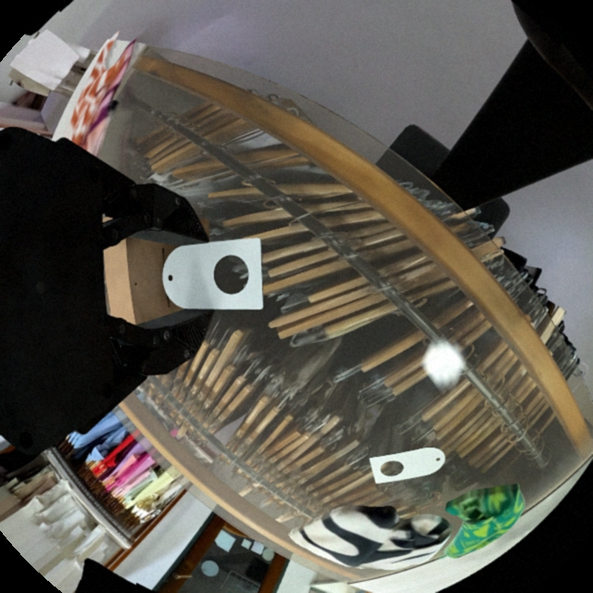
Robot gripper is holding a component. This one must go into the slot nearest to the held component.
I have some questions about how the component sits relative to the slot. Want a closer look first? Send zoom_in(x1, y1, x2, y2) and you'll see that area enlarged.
zoom_in(140, 220, 300, 380)
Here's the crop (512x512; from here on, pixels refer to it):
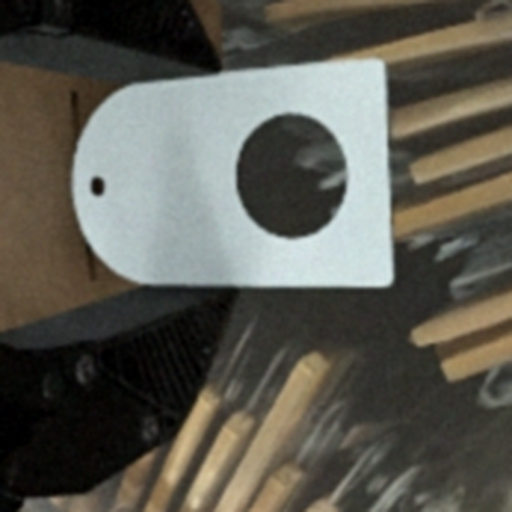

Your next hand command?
Tilt the component's rear end 5.1° to the near side, pivoting on its leading end. Twist it 3.8° counterclockwise, as seen from its rear end. Shift the component 4.5 mm to the far side. Then guide it straight in.

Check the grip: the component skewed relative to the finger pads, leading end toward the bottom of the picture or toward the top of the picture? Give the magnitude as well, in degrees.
0.9° up
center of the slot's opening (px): (82, 187)
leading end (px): (73, 187)
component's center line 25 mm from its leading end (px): (148, 183)
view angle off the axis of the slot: 44.6°
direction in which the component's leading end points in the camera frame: [-0.98, 0.01, 0.20]
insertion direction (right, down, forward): [-0.96, 0.01, 0.29]
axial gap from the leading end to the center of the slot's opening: 1.5 mm
